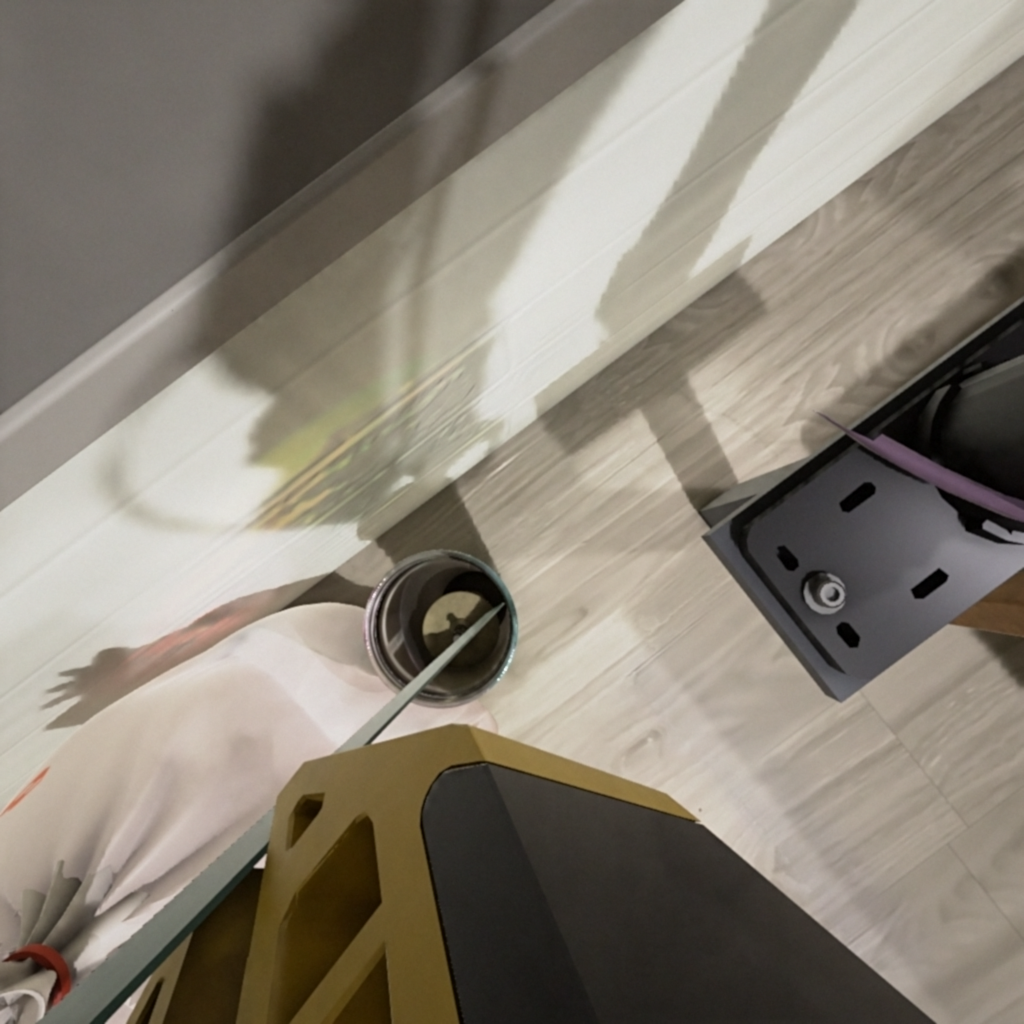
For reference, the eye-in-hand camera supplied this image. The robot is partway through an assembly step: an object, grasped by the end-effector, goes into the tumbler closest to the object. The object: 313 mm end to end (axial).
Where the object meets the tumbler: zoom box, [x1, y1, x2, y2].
[220, 450, 660, 890]
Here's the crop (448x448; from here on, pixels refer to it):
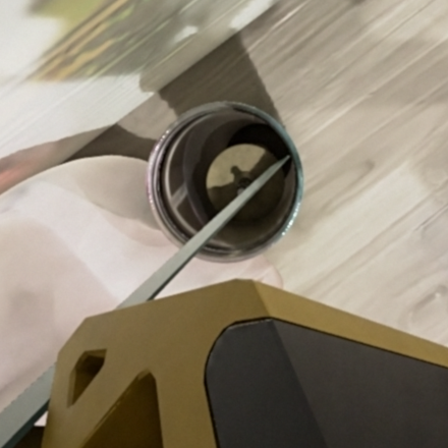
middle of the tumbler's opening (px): (223, 181)
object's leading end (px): (281, 160)
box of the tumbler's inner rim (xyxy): [149, 106, 299, 259]
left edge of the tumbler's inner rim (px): (149, 181)
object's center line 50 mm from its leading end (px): (271, 170)
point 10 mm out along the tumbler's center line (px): (220, 184)
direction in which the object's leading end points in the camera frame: [0.07, 0.08, 0.99]

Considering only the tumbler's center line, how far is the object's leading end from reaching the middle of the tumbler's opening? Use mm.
Can't tell exactly when looking along the axis: probably 0 to 22 mm. A look from the side would help.
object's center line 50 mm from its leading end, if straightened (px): (272, 170)
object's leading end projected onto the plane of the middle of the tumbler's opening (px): (282, 159)

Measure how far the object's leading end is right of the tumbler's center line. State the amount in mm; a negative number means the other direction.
34.2

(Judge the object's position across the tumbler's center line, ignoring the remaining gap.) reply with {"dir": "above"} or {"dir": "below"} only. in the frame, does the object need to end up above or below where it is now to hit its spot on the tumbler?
{"dir": "below"}

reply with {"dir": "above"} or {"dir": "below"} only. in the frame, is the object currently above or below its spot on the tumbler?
{"dir": "above"}

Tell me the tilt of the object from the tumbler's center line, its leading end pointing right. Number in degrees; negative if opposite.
0.5

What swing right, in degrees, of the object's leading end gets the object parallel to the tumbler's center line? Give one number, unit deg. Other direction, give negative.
-0.5

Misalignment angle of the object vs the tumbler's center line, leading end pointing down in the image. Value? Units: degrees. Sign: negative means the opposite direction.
-0.3

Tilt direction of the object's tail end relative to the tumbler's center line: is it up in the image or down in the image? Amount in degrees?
down, 0.3 deg
